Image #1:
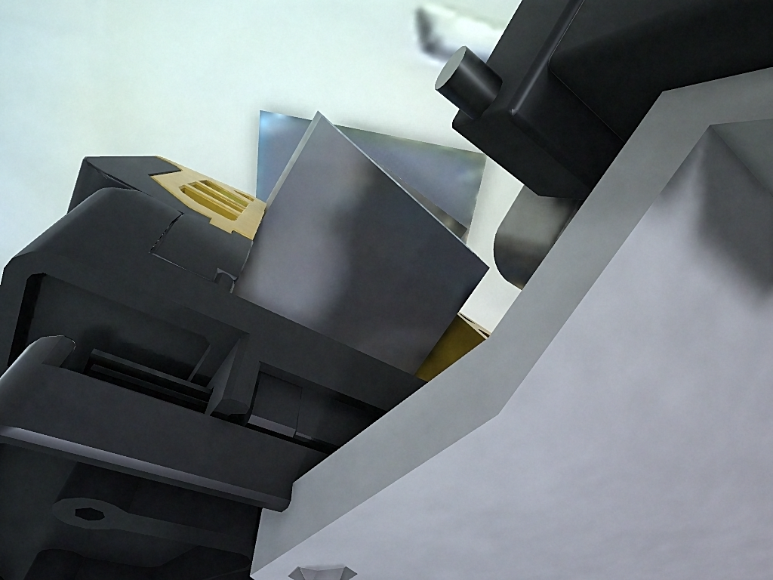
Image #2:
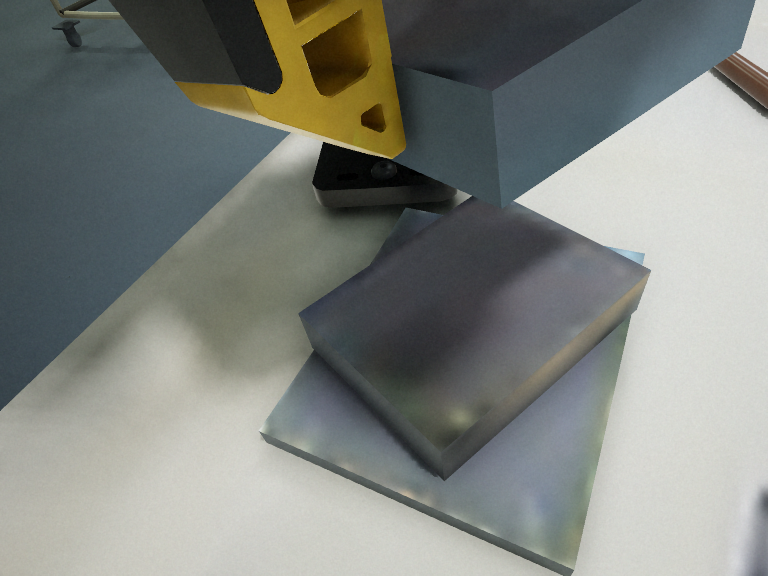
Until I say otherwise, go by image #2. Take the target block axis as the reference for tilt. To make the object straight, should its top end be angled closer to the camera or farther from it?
It should be angled farther from the camera.
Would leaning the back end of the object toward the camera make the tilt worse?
Yes
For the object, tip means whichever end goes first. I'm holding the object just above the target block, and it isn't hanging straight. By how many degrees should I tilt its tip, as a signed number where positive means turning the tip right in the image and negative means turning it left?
-5.7°
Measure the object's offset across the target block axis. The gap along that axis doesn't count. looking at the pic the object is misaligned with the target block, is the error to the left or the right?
to the right
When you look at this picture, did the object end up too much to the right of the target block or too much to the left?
right
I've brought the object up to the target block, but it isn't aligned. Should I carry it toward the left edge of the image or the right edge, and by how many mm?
The left edge, 5.4 mm
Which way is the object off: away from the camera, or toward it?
away
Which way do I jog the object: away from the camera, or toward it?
toward
